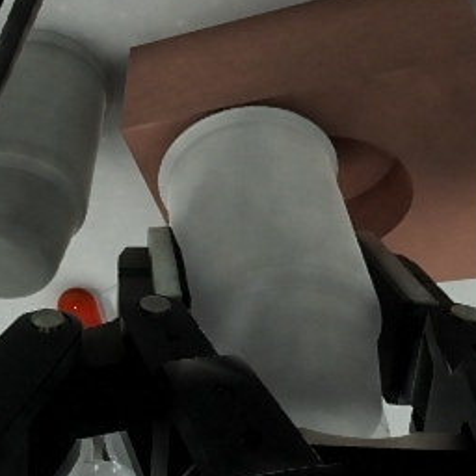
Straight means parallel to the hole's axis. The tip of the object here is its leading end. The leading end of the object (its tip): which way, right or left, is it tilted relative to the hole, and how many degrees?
Left, 6°

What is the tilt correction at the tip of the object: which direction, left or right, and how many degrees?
Right, 6°

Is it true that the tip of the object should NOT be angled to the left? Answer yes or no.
yes

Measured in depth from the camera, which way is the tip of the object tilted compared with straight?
Away from the camera

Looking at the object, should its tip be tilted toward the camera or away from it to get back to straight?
toward

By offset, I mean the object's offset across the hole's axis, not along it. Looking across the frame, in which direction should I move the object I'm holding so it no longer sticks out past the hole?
To the right.

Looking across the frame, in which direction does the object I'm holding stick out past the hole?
To the left.

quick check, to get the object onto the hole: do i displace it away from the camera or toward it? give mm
away from the camera, 17 mm

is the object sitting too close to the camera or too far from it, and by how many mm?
too close to the camera, 17 mm

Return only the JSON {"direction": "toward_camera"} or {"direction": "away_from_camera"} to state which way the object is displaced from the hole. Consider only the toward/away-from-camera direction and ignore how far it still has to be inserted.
{"direction": "toward_camera"}
